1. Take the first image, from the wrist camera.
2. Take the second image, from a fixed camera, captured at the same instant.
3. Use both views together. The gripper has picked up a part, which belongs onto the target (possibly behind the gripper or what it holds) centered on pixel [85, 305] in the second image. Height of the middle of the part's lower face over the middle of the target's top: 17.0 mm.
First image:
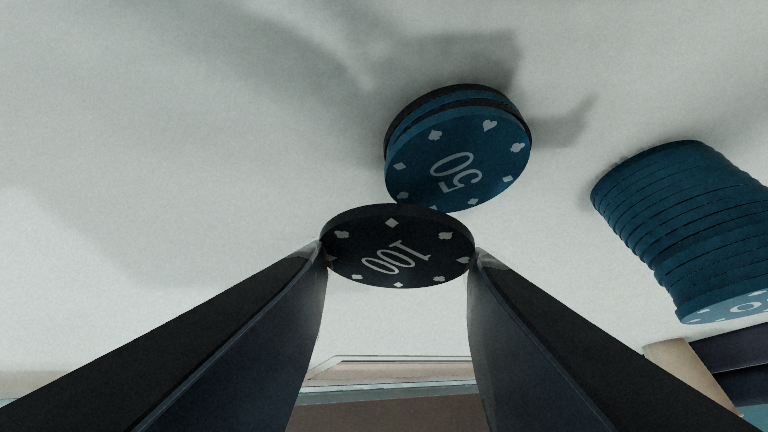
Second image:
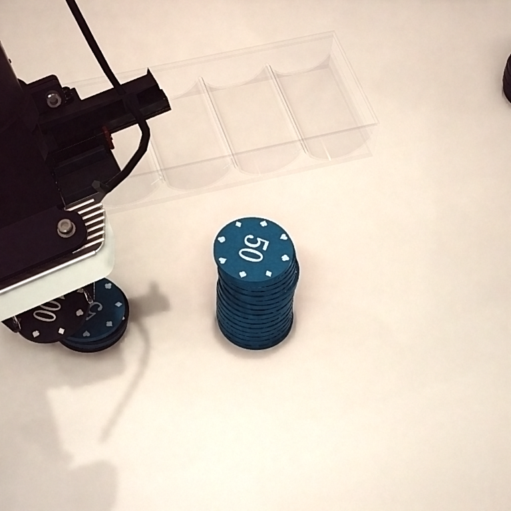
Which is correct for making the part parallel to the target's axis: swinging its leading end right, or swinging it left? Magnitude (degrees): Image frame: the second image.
10.1° left

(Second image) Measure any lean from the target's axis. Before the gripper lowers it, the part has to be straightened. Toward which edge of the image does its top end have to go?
Right

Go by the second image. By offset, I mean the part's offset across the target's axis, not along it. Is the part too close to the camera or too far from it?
Too close

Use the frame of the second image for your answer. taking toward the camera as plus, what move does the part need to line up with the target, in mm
-10.1 mm

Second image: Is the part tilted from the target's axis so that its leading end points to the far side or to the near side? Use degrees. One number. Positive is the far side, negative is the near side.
1.8

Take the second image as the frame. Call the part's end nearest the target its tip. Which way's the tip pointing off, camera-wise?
Away from the camera.

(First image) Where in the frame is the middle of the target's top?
(456, 172)

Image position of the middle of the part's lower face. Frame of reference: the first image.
(396, 248)

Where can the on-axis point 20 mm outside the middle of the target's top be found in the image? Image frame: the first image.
(477, 237)

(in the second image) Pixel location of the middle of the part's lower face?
(50, 308)

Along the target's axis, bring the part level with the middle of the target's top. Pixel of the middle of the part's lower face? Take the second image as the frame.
(53, 327)

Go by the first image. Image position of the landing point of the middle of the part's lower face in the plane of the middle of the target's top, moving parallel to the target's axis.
(387, 194)

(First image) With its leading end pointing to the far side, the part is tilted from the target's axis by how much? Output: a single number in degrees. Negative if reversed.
2.5

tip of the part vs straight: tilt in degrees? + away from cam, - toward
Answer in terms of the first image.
+2.5°
